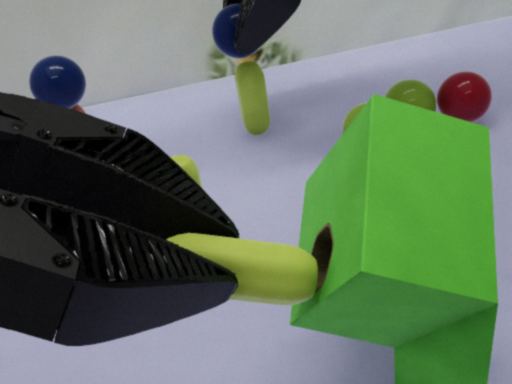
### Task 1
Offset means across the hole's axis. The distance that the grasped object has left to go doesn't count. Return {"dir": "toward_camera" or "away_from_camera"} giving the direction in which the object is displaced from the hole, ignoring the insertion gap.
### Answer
{"dir": "toward_camera"}
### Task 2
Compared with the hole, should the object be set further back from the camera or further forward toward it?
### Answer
Further back
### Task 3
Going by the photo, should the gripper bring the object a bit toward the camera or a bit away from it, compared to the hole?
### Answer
A bit away from the camera, 3.6 mm.
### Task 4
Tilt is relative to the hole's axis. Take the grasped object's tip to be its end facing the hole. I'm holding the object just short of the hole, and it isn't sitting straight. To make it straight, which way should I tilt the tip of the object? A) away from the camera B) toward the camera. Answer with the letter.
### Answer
A
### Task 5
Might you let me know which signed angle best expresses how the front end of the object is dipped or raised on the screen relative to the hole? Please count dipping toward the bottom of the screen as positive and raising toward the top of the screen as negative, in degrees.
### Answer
-6°
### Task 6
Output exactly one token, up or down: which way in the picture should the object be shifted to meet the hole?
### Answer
up
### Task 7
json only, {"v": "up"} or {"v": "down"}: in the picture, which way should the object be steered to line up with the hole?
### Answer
{"v": "up"}
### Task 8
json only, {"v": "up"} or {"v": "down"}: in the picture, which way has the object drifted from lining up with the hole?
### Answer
{"v": "down"}
